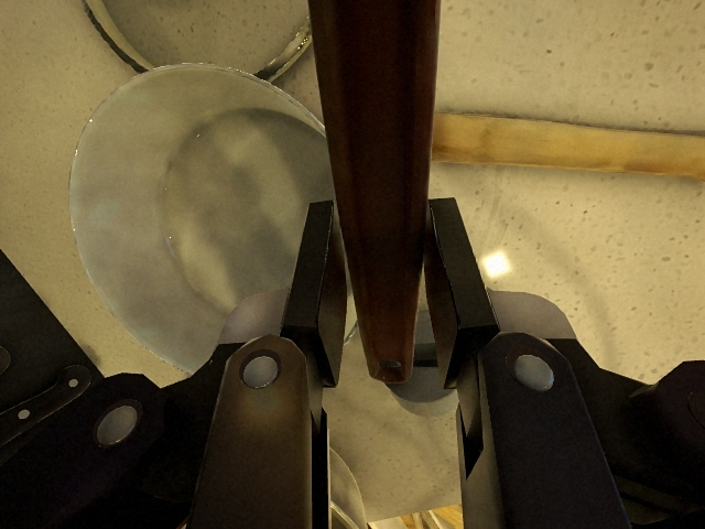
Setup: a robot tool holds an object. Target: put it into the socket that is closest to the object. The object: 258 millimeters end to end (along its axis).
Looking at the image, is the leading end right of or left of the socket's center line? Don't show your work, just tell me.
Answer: Left
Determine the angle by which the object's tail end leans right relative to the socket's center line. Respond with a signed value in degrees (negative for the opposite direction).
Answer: 10
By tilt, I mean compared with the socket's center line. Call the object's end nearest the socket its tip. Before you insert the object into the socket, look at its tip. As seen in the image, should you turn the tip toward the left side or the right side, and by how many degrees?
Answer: The right side, 10 degrees
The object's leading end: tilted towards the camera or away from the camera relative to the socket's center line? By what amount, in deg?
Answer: 4° away
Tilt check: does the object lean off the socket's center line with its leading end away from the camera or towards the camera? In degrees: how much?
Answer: 4° away
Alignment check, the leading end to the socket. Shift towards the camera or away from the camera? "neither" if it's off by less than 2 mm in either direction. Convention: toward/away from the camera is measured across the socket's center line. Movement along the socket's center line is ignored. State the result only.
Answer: Away
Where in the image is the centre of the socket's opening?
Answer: [420, 355]
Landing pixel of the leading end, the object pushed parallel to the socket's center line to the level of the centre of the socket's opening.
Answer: [391, 378]
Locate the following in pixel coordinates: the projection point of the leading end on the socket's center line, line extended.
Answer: [419, 353]
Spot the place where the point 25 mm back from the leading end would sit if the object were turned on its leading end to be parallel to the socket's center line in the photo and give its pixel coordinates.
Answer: [379, 358]
